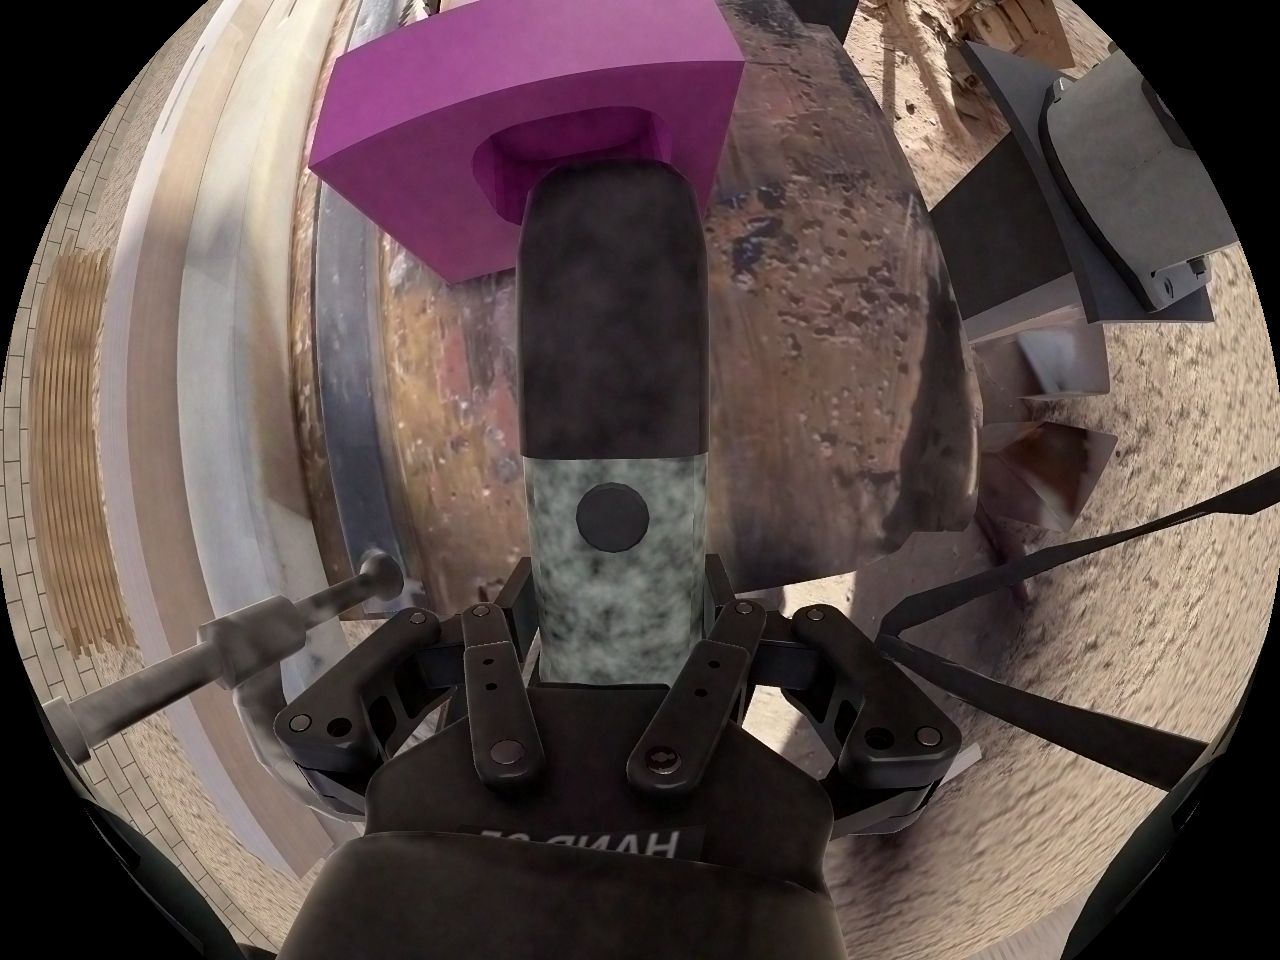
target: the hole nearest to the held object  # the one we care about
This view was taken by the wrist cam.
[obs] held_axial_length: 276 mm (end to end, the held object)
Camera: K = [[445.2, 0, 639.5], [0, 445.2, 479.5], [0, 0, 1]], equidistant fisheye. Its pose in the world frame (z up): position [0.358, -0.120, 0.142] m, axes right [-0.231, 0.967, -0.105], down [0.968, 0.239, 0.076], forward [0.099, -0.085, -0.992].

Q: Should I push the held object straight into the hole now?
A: Not yet. Tilt the held object's rear end 8 deg right and 9 deg closer to the camera, pivoting on its leading end. Move the held object 11.1 mm left and 3.2 mm closer to the camera. Then guide it straight in.
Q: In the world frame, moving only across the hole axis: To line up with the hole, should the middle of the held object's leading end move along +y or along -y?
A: -y
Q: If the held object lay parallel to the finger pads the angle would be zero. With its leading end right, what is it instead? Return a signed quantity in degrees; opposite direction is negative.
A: 1
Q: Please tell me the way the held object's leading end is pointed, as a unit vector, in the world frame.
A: [-0.96, -0.23, 0.14]
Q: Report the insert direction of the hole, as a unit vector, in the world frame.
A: [-0.92, -0.39, 0.00]
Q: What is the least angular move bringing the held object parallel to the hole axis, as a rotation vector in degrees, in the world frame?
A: [3, -8, 9]
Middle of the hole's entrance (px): [576, 174]
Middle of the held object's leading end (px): [613, 187]
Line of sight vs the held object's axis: 65 deg
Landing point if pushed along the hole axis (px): [610, 174]
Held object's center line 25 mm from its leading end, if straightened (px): [624, 250]
